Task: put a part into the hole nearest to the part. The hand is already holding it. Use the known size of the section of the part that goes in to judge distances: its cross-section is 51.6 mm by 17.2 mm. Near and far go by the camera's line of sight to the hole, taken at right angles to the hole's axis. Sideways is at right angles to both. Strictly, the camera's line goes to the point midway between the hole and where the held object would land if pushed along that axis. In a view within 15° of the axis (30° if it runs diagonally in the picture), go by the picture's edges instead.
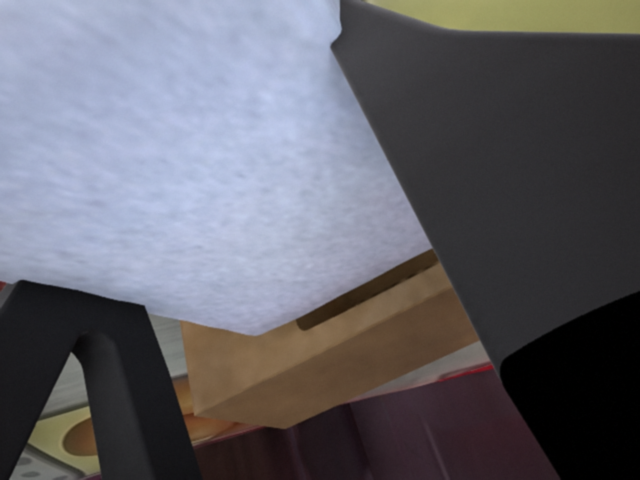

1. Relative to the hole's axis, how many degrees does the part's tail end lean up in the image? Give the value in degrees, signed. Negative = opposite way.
-1

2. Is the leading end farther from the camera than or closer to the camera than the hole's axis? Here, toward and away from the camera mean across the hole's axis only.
Closer

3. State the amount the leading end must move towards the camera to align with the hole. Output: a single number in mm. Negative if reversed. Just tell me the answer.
-3.8

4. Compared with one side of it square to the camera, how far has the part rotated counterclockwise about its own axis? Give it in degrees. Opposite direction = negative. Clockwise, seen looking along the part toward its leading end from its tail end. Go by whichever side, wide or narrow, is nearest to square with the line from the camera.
-35

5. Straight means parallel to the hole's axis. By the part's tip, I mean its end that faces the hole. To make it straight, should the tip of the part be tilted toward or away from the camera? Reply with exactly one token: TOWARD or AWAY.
TOWARD

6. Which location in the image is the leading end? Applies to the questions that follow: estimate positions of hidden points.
[350, 250]

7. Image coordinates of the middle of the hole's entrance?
[384, 249]

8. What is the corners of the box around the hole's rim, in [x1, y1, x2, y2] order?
[281, 156, 511, 335]

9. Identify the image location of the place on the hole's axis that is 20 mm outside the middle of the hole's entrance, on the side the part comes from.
[339, 217]

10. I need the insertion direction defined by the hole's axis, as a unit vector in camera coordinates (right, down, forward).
[0.53, 0.33, 0.78]

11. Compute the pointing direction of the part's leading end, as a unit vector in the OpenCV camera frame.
[0.43, 0.24, 0.87]

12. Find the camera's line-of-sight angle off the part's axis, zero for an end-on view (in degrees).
27

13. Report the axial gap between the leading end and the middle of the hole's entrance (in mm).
16.0

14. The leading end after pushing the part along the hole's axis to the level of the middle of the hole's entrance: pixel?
[386, 273]

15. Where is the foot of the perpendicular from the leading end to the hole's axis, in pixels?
[349, 224]

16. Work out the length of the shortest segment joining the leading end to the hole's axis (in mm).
5.6
